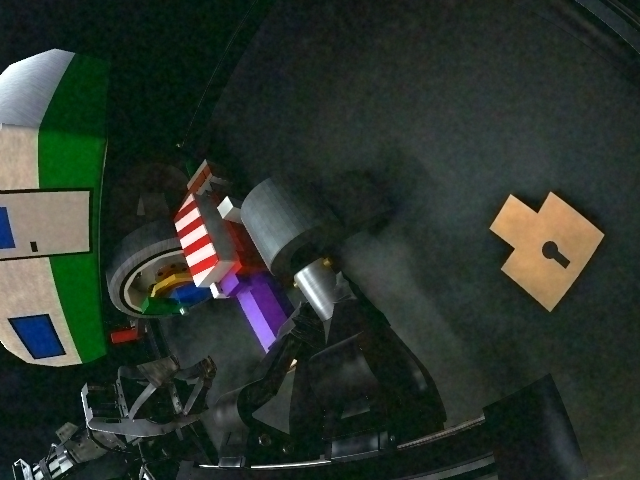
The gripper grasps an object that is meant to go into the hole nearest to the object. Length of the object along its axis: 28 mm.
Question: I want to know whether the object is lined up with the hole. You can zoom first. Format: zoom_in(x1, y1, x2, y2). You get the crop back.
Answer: zoom_in(250, 210, 380, 340)
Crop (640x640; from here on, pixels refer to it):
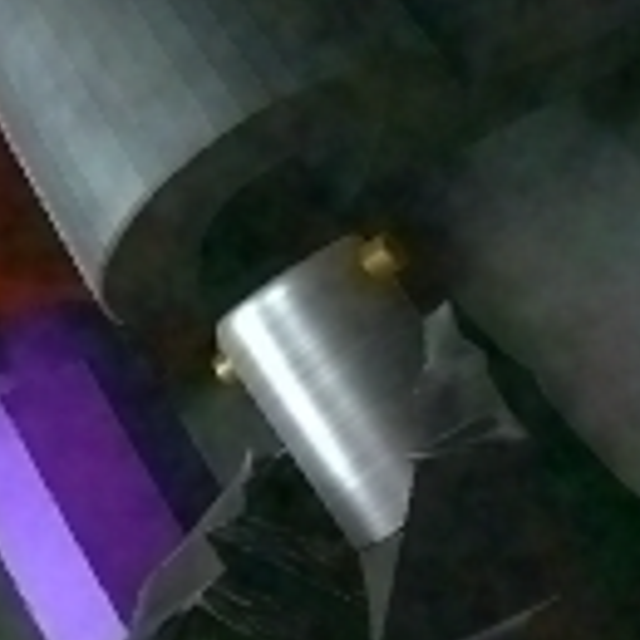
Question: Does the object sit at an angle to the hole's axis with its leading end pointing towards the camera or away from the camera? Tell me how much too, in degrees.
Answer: towards, 15°
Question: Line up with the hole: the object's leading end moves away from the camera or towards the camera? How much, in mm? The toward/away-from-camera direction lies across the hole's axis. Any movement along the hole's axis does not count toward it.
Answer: away, 2.2 mm
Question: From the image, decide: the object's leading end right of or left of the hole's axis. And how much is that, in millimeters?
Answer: left, 4.6 mm
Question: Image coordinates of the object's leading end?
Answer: x=286, y=280
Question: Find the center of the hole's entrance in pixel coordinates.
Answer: x=288, y=205
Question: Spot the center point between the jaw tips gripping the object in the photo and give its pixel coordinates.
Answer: x=400, y=411
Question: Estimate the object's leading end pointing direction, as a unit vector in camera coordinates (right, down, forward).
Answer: [-0.55, -0.82, 0.16]
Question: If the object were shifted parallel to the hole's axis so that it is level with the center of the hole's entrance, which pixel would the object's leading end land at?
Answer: x=248, y=221
